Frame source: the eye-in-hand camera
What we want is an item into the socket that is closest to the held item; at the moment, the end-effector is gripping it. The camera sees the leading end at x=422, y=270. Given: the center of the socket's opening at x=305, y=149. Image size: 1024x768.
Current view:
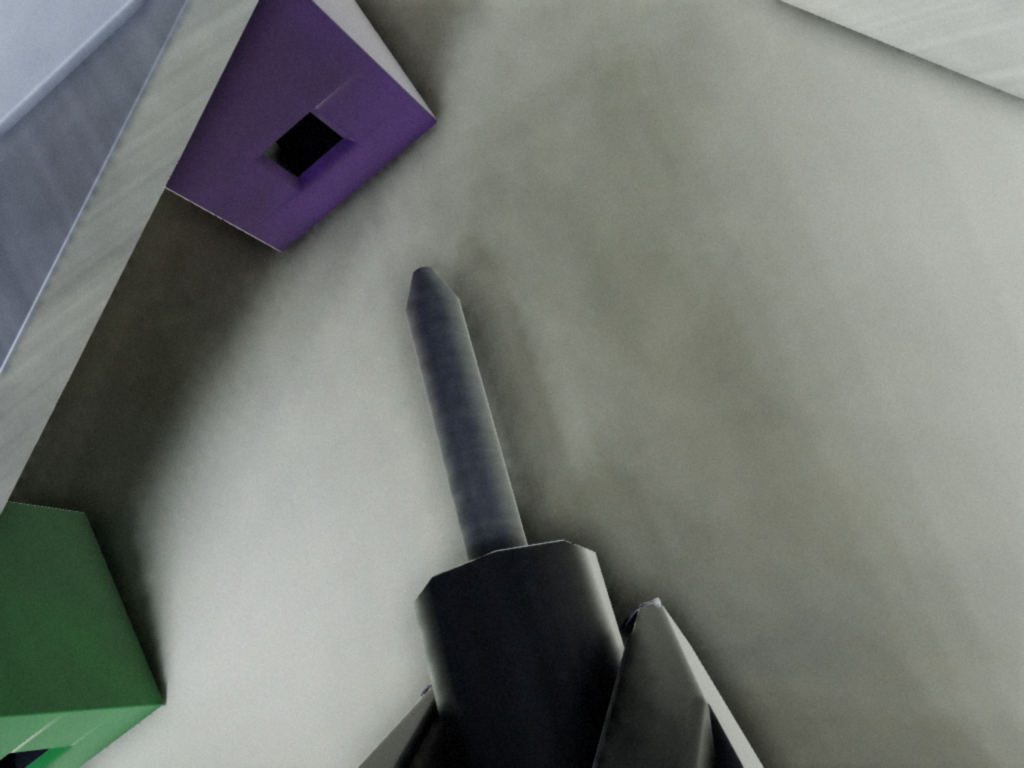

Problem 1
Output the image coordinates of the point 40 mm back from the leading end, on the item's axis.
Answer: x=538, y=706
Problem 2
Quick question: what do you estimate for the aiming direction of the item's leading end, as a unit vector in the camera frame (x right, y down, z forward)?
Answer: [-0.26, -0.88, 0.41]
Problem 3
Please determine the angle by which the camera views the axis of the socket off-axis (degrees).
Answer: 51°
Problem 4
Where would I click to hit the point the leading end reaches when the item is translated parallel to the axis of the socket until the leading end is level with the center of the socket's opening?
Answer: x=339, y=135
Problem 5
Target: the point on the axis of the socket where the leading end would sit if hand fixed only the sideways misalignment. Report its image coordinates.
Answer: x=387, y=286
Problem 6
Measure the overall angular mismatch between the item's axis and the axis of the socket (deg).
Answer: 15°
